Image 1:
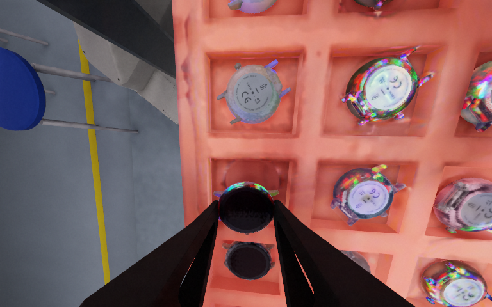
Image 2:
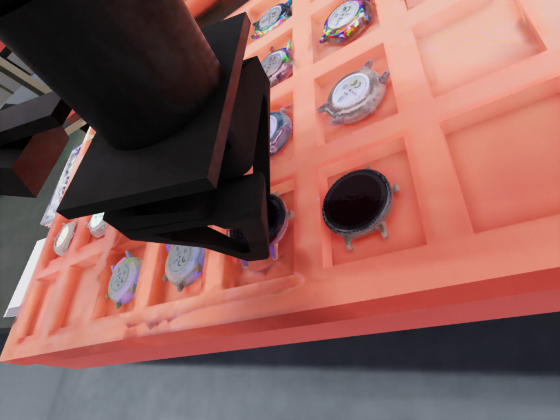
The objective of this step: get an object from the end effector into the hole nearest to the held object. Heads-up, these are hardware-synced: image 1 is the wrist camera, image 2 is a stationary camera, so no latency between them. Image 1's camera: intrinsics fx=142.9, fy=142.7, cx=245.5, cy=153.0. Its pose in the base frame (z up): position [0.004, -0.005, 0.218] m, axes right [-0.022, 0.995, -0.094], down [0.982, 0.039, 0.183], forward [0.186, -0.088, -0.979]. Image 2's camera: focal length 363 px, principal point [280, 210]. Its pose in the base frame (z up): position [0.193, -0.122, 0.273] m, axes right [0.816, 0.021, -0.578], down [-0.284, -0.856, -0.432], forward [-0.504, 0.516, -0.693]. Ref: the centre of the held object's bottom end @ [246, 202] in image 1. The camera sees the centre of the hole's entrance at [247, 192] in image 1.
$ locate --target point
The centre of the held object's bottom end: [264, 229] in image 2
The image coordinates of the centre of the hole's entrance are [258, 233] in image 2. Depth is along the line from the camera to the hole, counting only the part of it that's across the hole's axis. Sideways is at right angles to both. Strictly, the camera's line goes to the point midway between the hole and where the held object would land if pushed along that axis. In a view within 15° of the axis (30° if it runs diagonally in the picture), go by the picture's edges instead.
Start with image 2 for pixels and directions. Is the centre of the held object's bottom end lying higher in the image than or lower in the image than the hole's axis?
higher
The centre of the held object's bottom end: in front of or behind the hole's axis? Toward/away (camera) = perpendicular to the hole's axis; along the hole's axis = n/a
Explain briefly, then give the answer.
Image 2: leading end at [264, 229], hole at [258, 233]
Image 1: leading end at [246, 202], hole at [247, 192]
Let g be the gap along the axis, d the offset away from image 2's camera, and s the offset downward in image 2
s ≈ -4.1 mm
In image 2 it looks -1.6 mm out along the axis: 0.73 g + 0.68 d + 0.01 s = -1.6
In image 1 it looks 7.6 mm out along the axis: 0.44 g - 0.77 d - 0.46 s = 7.6
Solving: g = 3.1 mm, d = -5.6 mm
Final answer: in front
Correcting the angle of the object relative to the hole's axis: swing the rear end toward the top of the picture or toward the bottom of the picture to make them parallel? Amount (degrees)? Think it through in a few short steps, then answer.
Leading end at [264, 229]
10 mm back along its center line: [255, 222]
If it were straight, that would be at [254, 223]
The difference has a component of 1.5 px toward the top of the picture
At about 1.62 px/mm, that's 1.5 / 1.62 = 0.9 mm
Its rear end leans asin(0.9 / 10) = 5° that way, so its leading end points toward the bottom of the picture
Final answer: 5° down
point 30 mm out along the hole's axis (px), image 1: [243, 214]
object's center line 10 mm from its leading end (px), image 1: [245, 210]
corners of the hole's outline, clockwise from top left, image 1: [205, 157], [293, 161], [287, 226], [207, 219]
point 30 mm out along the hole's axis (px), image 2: [227, 214]
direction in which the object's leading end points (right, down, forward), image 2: [0.52, 0.50, 0.69]
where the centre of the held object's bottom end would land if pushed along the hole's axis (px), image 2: [267, 231]
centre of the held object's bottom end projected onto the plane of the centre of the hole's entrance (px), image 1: [246, 200]
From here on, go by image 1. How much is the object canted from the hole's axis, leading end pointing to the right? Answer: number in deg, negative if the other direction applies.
-4
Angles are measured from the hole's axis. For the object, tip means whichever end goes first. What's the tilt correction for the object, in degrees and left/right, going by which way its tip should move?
4° right
